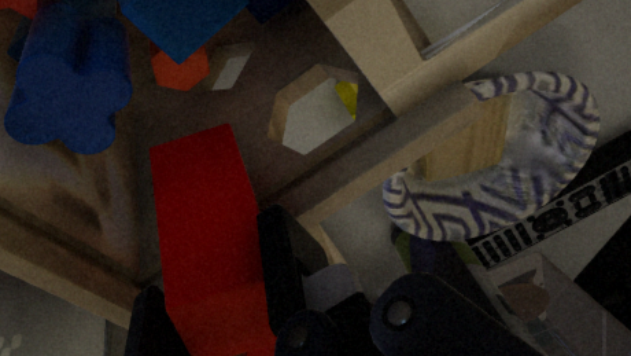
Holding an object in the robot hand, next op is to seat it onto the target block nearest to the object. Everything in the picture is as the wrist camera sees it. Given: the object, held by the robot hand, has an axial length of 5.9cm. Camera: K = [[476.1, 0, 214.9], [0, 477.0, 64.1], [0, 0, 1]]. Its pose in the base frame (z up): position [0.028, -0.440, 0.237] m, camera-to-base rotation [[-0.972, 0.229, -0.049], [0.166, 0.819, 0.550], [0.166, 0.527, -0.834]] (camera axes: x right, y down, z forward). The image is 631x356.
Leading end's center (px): (199, 163)
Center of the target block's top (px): (181, 67)
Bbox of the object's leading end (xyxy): [147, 120, 246, 202]
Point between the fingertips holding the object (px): (227, 269)
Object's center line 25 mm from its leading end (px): (211, 219)
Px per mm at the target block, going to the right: 2.3
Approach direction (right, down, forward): [-0.17, -0.53, 0.83]
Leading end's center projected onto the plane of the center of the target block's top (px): (183, 81)
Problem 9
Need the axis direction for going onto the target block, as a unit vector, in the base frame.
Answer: [0.00, 0.00, -1.00]
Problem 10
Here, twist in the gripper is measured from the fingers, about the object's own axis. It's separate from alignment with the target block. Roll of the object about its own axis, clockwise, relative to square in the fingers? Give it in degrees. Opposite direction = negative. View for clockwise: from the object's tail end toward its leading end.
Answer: 25
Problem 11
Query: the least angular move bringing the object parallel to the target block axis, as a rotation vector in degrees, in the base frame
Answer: [-1, 1, 0]
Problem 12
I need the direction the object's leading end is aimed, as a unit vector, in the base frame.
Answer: [0.01, 0.01, -1.00]
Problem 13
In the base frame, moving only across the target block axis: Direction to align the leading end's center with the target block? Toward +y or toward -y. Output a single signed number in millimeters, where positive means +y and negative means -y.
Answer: -7.8
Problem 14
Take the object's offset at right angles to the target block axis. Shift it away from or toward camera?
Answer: Toward
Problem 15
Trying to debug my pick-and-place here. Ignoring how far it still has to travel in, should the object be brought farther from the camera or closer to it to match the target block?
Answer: Closer
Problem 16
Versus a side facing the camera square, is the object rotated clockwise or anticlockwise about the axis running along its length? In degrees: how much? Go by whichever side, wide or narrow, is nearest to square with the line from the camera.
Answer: 6 deg anticlockwise
